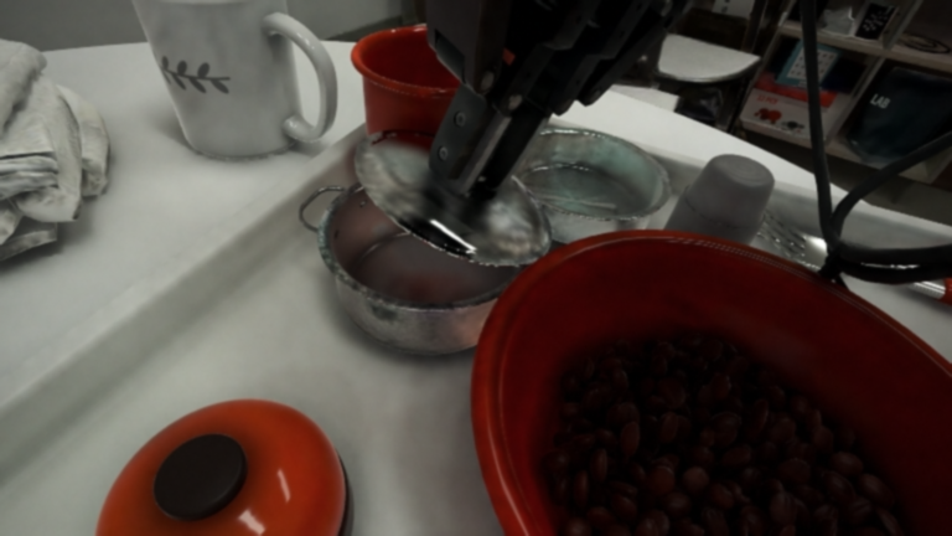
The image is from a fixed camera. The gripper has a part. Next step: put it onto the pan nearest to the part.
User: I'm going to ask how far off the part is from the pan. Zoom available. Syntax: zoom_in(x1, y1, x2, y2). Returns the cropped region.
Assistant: zoom_in(160, 0, 690, 530)
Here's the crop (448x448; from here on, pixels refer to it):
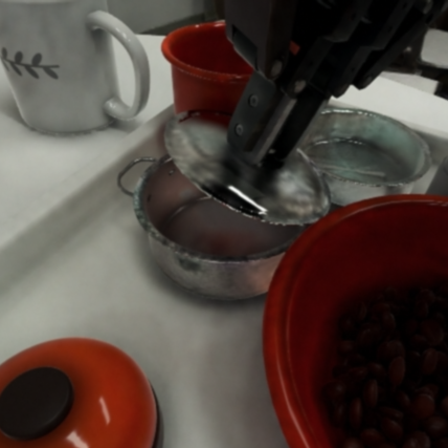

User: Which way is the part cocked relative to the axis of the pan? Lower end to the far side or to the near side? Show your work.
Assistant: Lower end at [252, 162]
10 mm back along its center line: [260, 146]
If it were straight, that would be at [253, 145]
The difference has a component of 0.7 px to the far side
At about 1.12 px/mm, that's 0.7 / 1.12 = 0.6 mm
Its rear end leans asin(0.6 / 10) = 3° that way, so its lower end points to the near side
Final answer: Near side

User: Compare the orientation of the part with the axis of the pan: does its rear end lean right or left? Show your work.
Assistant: Lower end at [252, 162]
10 mm back along its center line: [260, 146]
If it were straight, that would be at [253, 145]
The difference has a component of 7.0 px right
At about 2.04 px/mm, that's 7.0 / 2.04 = 3.4 mm
Its rear end leans asin(3.4 / 10) = 20° that way, so its lower end points left
Final answer: Right

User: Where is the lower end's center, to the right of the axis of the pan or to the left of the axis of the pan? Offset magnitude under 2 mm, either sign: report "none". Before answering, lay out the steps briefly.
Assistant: Lower end at [252, 162], pan at [229, 192]
Gap along the axis ≈ 18.4 mm
Pushed straight on, it lands at [250, 190]
Its miss has a component of 20.8 px right
Scale that way ≈ 1.87 px/mm
Offset = 20.8 / 1.87 = 11.1 mm
Final answer: Right

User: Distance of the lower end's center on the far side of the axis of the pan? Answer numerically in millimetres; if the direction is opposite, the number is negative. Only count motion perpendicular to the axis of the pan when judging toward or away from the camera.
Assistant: 2.3
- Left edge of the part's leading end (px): [165, 128]
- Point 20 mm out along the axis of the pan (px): [230, 161]
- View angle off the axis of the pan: 51 degrees
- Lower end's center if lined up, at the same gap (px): [230, 163]
